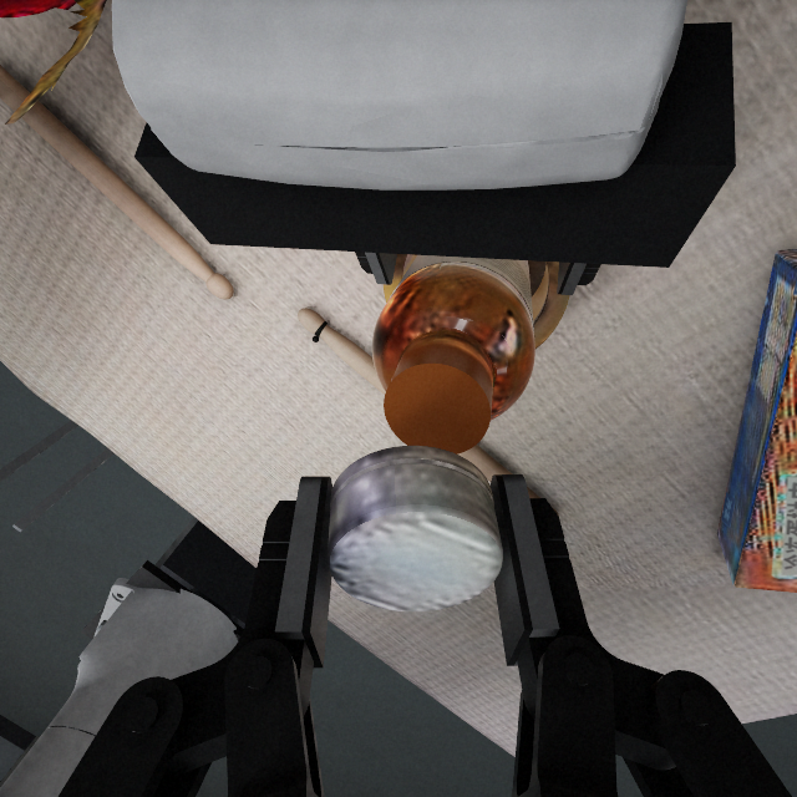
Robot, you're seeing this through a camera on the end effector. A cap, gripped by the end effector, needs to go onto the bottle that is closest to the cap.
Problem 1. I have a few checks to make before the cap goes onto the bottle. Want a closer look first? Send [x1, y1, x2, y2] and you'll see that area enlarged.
[220, 290, 570, 640]
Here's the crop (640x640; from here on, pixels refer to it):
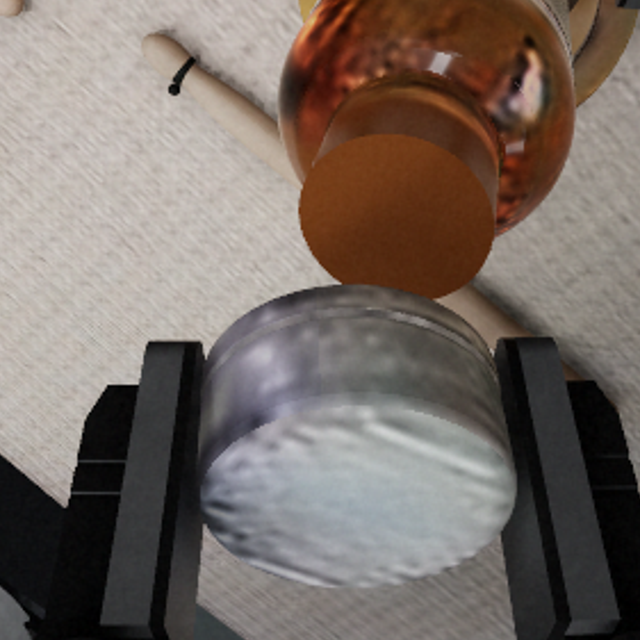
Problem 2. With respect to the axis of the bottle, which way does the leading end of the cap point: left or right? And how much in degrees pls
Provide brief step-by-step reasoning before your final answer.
Leading end at (348,389)
10 mm back along its center line: (350,449)
If it were straight, that would be at (333,440)
The difference has a component of 19.6 px right
At about 7.74 px/mm, that's 19.6 / 7.74 = 2.5 mm
Its back end leans asin(2.5 / 10) = 14° that way, so its leading end points left
=> Left, 14°
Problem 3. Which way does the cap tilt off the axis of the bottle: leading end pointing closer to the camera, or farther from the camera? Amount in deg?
Closer, 5°
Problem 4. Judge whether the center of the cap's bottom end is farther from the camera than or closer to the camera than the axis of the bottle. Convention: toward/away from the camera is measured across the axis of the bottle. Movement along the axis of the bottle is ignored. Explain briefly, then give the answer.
Leading end at (348,389), bottle at (394,223)
Gap along the axis ≈ 38.7 mm
Pushed straight on, it lands at (394,240)
Its miss has a component of 16.2 px farther from the camera
Scale that way ≈ 4.83 px/mm
Offset = 16.2 / 4.83 = 3.4 mm
=> Farther
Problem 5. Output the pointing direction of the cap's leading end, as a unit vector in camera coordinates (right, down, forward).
[-0.01, -0.62, 0.78]
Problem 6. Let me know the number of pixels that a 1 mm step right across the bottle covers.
5.8
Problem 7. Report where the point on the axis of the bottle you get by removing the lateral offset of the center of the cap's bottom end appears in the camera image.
(347,369)
